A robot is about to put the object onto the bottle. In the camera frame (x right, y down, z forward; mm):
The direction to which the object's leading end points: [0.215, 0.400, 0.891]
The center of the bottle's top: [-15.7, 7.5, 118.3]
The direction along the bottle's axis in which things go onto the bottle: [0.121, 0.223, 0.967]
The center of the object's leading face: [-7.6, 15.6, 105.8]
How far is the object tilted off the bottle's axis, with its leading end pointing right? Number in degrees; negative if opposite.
+6
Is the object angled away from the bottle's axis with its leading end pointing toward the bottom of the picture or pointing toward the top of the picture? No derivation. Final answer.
down
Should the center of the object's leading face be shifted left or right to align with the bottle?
left
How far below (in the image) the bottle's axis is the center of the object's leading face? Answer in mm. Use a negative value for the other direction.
+10.7
